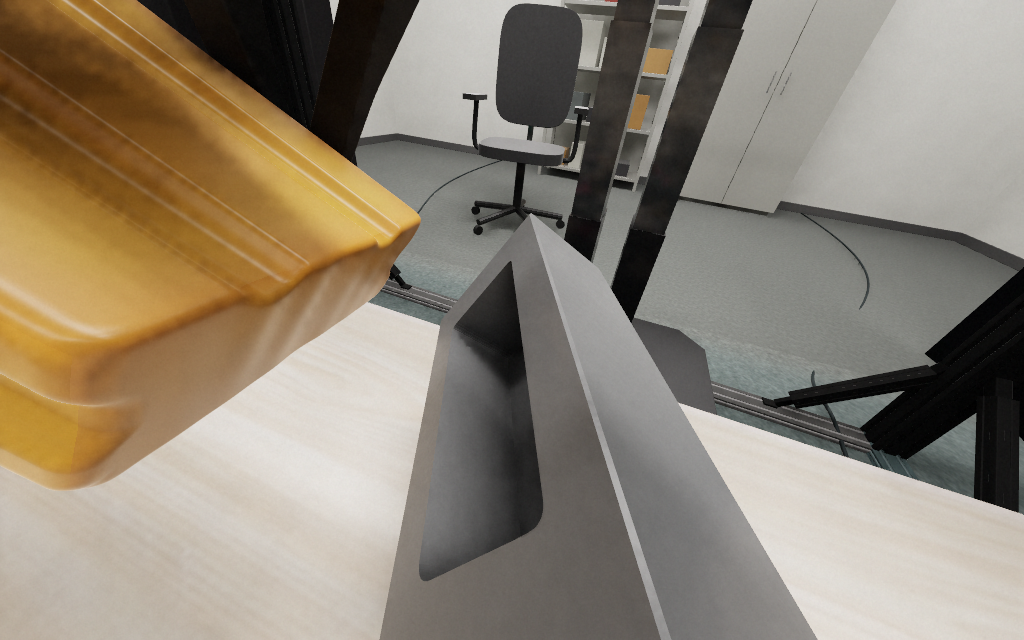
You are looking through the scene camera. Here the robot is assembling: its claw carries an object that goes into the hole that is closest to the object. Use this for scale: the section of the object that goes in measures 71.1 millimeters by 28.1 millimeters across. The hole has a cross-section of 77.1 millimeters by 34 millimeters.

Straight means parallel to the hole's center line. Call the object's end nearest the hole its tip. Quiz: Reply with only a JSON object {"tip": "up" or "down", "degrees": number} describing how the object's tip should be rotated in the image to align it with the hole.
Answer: {"tip": "up", "degrees": 8}
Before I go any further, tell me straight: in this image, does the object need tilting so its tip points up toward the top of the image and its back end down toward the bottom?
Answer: Yes
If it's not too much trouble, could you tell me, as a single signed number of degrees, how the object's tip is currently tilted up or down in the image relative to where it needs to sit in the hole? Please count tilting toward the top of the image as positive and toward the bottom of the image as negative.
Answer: -8°
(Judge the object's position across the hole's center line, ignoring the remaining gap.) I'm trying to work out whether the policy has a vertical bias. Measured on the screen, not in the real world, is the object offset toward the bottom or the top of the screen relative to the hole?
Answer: Bottom
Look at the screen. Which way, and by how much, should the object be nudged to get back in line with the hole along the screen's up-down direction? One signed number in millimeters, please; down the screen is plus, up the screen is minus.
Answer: -1.0 mm
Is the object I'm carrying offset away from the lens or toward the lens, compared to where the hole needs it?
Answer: It's offset toward the lens.
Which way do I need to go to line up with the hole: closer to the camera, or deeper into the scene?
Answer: Deeper into the scene.
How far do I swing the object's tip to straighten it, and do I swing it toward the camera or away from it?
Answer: 14°, away from the camera
